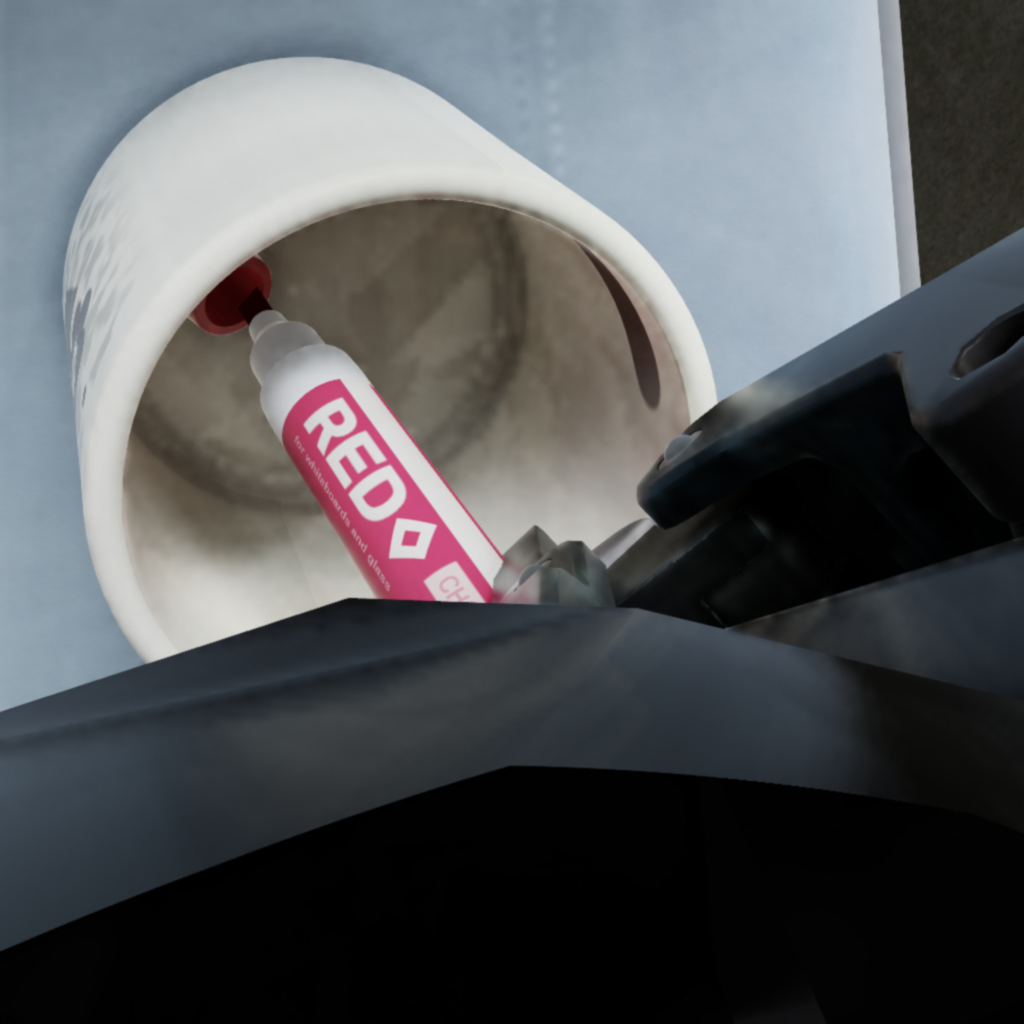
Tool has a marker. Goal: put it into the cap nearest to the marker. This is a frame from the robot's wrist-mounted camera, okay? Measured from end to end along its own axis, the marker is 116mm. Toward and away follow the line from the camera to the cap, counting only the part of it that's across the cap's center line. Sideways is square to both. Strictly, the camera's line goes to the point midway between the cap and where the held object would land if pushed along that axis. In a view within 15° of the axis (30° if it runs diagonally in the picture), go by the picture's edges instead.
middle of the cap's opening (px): (234, 297)
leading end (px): (253, 299)
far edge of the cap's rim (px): (252, 313)
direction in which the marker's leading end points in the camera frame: [-0.49, -0.63, 0.60]
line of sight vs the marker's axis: 38 degrees
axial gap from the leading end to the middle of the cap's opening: 13.3 mm
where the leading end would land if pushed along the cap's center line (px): (208, 258)
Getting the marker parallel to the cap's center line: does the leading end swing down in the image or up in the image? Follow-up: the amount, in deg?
down, 8 degrees
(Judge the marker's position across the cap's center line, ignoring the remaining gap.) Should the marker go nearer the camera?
No
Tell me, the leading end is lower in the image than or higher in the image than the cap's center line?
higher
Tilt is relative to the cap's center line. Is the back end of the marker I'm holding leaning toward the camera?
Yes.
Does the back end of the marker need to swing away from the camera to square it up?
Yes
